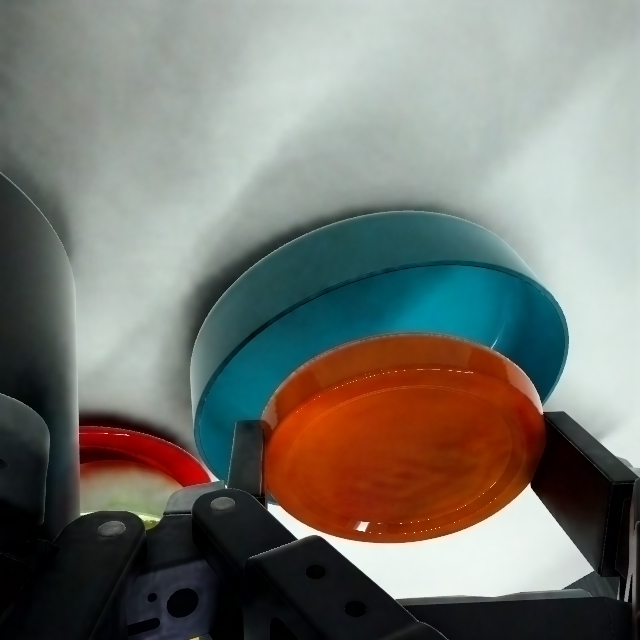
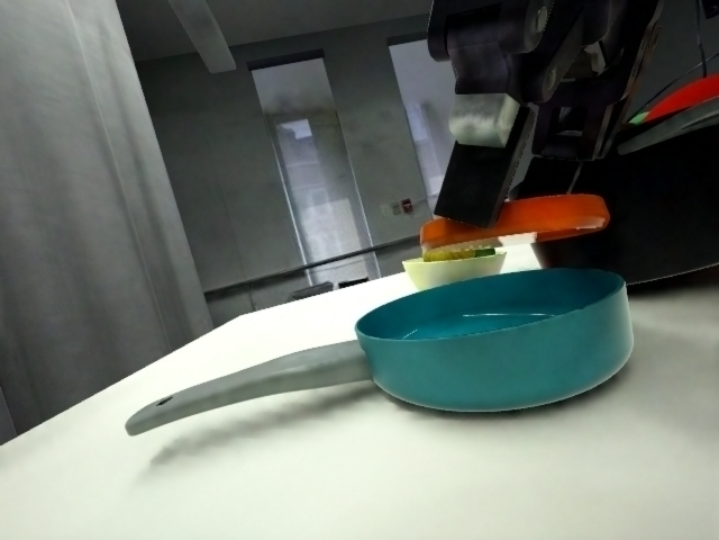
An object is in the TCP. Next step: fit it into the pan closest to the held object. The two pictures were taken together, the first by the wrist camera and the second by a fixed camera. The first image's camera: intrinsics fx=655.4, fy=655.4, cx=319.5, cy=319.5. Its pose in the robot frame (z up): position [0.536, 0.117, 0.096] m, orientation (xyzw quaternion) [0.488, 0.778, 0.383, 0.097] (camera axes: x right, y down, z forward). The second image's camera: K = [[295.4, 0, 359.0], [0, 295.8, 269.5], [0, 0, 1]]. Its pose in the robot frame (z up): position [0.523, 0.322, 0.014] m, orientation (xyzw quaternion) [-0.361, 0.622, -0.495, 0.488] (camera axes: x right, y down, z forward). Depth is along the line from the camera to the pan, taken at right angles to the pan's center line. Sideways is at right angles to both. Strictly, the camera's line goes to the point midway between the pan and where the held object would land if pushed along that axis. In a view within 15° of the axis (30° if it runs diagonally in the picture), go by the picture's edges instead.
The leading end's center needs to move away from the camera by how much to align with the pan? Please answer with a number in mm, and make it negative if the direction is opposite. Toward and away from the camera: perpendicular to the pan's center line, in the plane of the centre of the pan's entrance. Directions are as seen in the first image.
20.3
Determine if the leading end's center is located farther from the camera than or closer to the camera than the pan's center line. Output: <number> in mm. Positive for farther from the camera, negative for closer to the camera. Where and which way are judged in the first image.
-20.3
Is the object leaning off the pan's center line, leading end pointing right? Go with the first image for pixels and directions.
Yes
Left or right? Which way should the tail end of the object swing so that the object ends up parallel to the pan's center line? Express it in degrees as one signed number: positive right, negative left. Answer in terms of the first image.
7.4
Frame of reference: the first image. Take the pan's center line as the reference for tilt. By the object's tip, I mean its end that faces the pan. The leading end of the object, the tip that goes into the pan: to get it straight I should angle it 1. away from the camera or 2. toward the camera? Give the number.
2
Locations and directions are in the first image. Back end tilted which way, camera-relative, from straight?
Toward the camera.
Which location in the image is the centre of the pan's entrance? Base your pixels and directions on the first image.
(386, 407)
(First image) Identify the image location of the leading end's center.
(396, 431)
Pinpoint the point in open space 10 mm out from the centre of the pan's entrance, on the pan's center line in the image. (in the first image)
(396, 434)
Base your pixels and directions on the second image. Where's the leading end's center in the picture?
(504, 242)
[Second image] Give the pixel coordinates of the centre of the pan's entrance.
(469, 297)
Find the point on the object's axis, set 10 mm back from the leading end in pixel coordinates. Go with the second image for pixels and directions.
(502, 220)
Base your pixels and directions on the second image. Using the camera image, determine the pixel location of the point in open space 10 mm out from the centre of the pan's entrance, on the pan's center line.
(464, 277)
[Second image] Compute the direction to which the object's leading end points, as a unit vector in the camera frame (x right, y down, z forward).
[0.10, 0.99, -0.03]
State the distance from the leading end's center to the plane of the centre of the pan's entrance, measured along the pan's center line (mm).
22.0
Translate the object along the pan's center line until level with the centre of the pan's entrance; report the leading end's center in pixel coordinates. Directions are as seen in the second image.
(515, 290)
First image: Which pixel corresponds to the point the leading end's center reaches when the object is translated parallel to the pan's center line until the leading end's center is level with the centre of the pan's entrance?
(372, 367)
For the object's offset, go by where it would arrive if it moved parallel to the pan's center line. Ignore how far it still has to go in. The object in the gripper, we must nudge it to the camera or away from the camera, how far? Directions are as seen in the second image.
Away from the camera, 1.7 mm.
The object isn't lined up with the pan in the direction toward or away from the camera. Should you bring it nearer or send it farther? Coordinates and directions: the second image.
Farther
